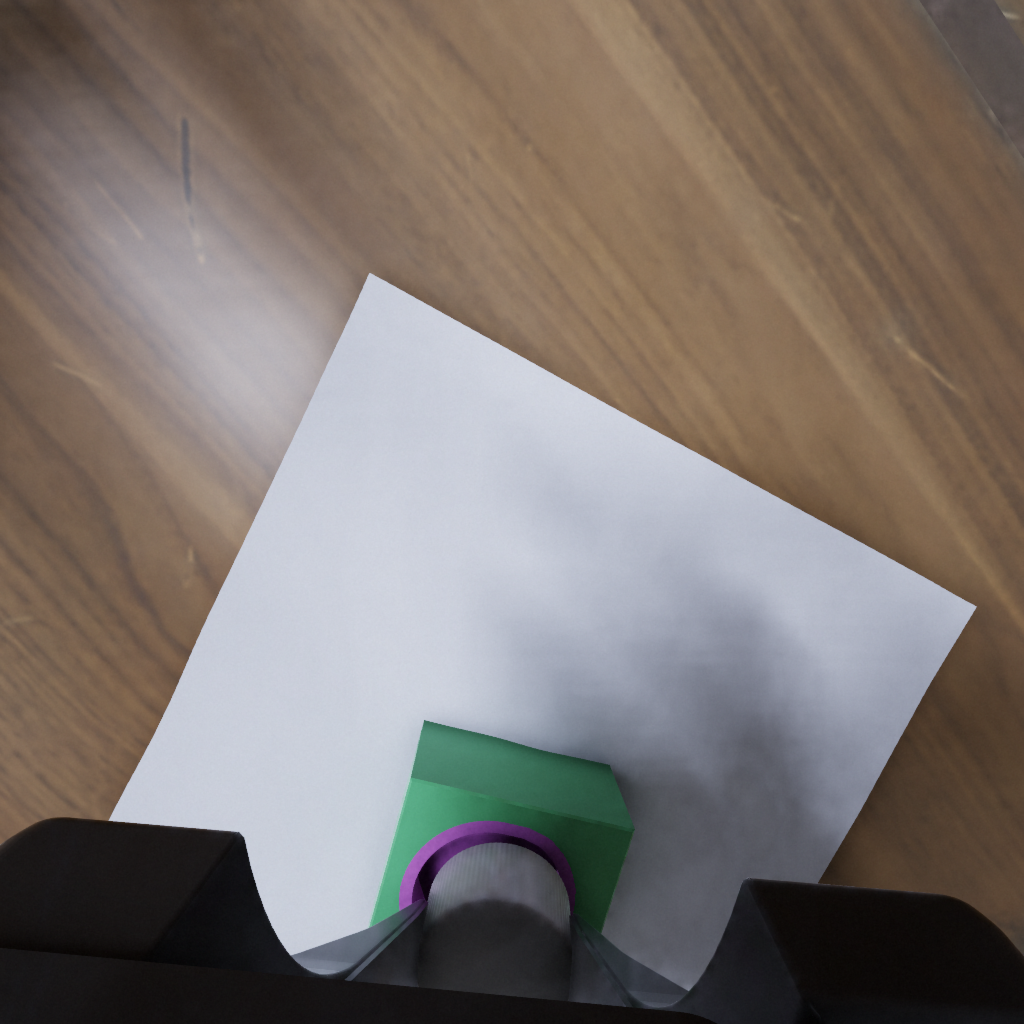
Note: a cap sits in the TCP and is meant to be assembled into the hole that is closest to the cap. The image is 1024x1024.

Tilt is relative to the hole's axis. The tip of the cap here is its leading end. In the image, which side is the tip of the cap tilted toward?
Right
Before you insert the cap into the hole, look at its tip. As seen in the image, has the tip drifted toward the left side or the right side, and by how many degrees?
The right side, 5 degrees
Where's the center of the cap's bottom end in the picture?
(501, 907)
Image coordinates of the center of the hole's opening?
(487, 901)
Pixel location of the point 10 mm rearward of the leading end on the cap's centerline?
(499, 942)
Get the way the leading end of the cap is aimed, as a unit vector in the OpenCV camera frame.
[0.03, -0.11, 0.99]
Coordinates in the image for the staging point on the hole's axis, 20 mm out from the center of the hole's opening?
(488, 975)
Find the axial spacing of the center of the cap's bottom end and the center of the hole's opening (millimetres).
1.7 mm
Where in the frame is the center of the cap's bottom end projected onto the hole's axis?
(487, 906)
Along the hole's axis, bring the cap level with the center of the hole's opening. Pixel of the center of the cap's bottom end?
(501, 902)
